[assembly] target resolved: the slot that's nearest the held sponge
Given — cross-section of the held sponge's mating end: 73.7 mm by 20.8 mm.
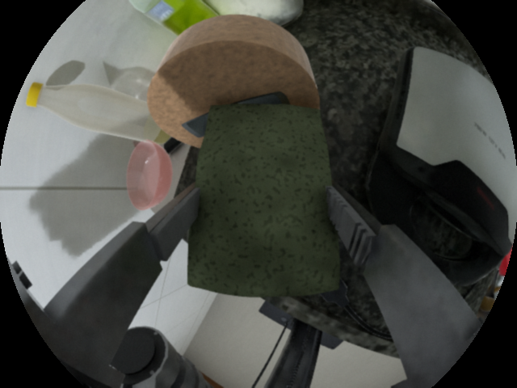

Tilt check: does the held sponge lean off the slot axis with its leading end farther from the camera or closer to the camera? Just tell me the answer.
Farther
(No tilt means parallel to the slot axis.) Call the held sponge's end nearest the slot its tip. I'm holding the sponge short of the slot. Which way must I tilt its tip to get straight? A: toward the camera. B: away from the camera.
A
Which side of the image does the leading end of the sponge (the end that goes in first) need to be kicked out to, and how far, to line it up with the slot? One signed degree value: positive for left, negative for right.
2°
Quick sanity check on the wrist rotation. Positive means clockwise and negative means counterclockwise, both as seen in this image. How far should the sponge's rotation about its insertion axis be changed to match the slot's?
-21°
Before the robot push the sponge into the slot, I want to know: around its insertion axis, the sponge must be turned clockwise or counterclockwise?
Counterclockwise
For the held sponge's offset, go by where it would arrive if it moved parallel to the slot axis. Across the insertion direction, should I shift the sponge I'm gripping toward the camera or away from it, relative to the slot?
I should shift it away from the camera.
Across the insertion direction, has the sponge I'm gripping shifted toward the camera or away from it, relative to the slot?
It has shifted toward the camera.
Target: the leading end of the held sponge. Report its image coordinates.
(264, 111)
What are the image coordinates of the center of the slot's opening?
(231, 116)
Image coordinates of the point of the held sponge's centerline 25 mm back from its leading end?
(264, 142)
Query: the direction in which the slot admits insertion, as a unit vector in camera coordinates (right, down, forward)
[-0.01, -0.98, 0.22]
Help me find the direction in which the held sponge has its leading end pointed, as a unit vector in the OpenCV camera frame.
[0.02, -0.96, 0.28]
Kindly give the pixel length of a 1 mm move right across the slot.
1.4
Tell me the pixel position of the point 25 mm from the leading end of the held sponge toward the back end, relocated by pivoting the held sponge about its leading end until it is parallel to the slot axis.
(265, 143)
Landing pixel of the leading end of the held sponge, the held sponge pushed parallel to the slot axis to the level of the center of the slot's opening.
(264, 107)
